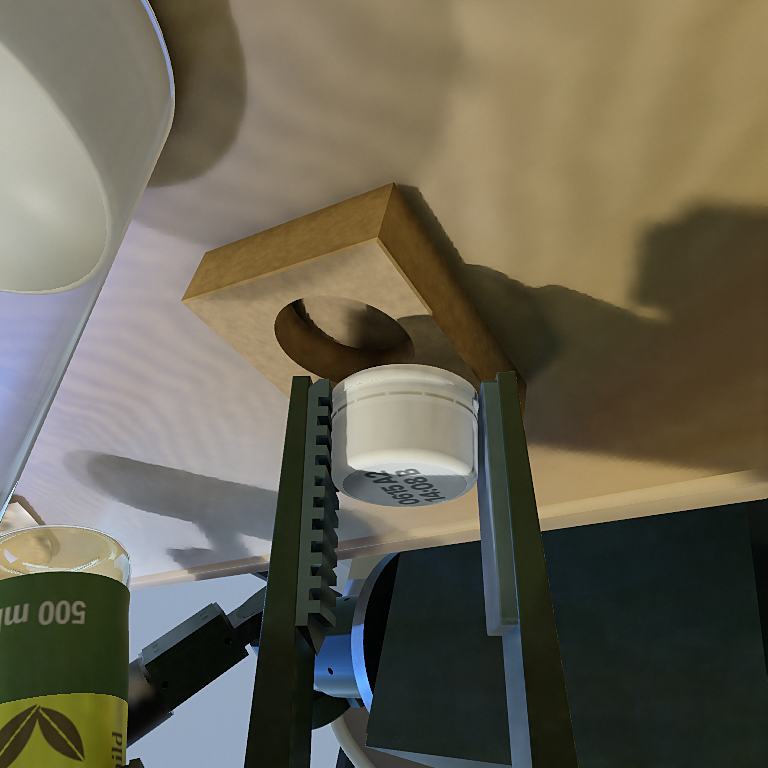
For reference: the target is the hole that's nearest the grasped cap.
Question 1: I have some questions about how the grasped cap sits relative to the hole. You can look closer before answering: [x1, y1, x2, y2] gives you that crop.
[190, 100, 650, 560]
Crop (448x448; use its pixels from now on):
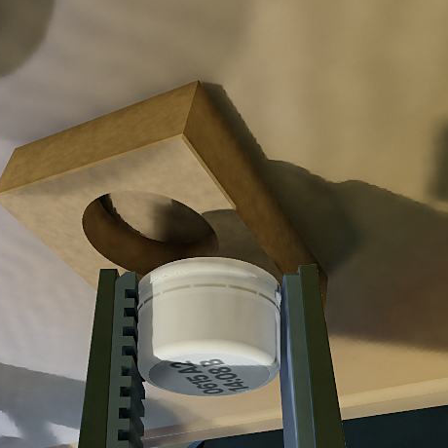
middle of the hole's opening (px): (150, 238)
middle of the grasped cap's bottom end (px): (208, 291)
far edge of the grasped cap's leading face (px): (196, 321)
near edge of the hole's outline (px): (158, 194)
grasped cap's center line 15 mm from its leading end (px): (208, 355)
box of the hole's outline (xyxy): [82, 190, 219, 278]
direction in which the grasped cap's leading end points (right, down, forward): [0.01, -0.87, 0.49]
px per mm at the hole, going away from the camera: 2.5
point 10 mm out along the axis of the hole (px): (139, 273)
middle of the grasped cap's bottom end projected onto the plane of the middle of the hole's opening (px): (217, 249)
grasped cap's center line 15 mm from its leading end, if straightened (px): (195, 351)

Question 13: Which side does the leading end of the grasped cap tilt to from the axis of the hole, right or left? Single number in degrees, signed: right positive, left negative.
-11.5

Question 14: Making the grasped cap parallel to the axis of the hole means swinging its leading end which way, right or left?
right

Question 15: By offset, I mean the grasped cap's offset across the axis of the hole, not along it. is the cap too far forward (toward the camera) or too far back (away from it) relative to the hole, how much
too far forward, 2.6 mm

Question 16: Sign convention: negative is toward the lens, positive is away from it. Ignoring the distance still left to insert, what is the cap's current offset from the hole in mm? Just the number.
-2.6

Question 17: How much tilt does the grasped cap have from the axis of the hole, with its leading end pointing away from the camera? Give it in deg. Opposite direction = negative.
-3.1

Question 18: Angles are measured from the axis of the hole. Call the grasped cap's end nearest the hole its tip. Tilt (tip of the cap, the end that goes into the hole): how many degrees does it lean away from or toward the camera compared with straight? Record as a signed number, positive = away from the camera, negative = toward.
-3.1°
